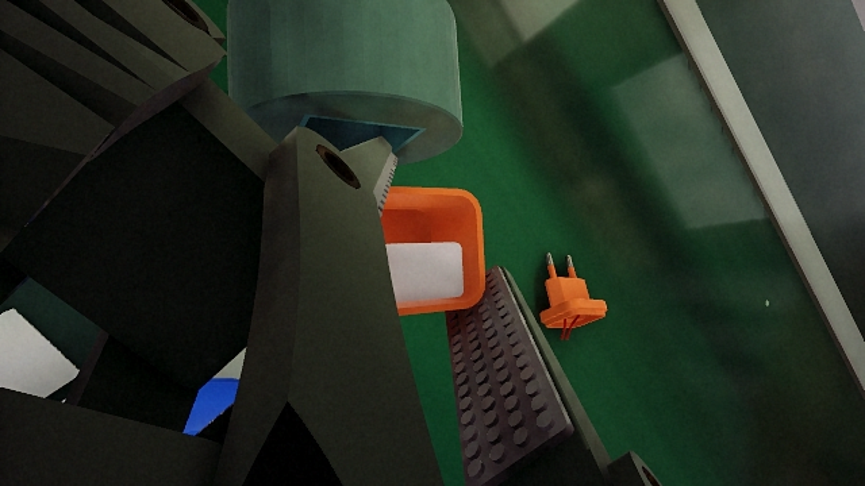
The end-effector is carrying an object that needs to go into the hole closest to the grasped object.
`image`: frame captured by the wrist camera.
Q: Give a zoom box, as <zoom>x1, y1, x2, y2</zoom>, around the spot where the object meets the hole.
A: <zoom>210, 0, 660, 450</zoom>
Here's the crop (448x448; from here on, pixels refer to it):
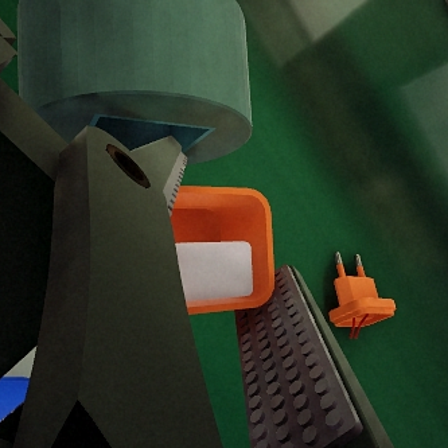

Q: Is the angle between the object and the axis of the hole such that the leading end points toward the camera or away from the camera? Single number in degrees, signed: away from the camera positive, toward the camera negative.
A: -2.1

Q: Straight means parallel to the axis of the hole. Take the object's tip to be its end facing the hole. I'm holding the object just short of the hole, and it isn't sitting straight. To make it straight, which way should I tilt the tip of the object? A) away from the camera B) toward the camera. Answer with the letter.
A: A

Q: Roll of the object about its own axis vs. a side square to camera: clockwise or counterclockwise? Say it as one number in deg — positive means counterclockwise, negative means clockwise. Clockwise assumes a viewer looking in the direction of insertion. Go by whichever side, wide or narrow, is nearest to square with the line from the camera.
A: -22.3

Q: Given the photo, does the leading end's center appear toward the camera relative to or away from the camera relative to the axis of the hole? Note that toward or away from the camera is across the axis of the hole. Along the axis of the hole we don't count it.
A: Toward

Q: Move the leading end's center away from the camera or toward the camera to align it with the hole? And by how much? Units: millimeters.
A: 13.6 mm away

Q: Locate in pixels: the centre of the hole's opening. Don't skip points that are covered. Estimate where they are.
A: x=141, y=140

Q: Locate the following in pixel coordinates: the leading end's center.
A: x=194, y=196

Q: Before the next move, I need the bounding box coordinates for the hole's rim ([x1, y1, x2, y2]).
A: [80, 116, 209, 158]

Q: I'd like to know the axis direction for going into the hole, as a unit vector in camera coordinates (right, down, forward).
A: [-0.06, -0.99, 0.08]

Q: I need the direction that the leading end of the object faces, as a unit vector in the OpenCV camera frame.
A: [-0.05, -1.00, 0.05]

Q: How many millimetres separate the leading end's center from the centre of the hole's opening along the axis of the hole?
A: 21.9 mm

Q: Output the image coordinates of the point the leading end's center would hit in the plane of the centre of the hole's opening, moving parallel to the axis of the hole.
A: x=190, y=125

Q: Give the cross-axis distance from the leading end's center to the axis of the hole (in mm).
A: 20.5
